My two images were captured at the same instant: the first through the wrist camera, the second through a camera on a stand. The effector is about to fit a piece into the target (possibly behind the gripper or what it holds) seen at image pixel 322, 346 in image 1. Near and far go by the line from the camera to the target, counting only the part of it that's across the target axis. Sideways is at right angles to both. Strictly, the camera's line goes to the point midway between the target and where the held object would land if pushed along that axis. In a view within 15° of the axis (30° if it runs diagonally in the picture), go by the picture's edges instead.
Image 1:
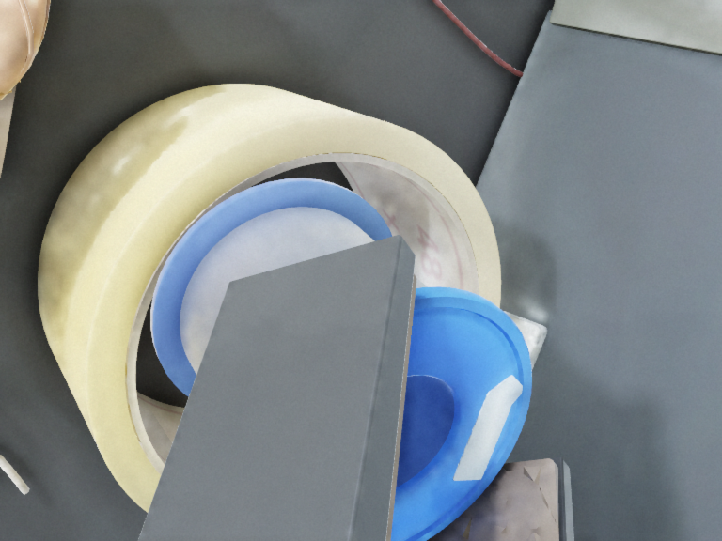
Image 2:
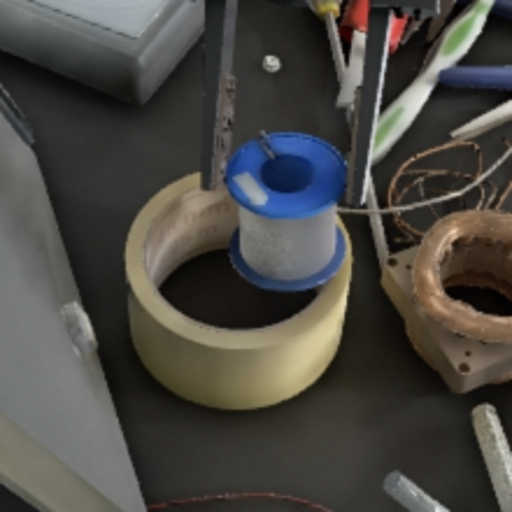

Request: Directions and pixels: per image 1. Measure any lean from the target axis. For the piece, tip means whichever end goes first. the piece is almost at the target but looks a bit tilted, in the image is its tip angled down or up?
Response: its tip is angled up.

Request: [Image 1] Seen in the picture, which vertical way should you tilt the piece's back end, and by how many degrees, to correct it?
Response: Up, 6°

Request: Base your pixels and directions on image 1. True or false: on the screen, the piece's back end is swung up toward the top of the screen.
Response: False

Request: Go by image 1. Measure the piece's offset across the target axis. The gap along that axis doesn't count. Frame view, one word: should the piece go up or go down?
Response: down

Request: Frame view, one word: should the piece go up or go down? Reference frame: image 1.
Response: down

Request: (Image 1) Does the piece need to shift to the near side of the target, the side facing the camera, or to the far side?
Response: far

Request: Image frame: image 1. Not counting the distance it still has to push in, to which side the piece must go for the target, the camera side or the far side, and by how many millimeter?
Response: To the far side, 20.4 mm.
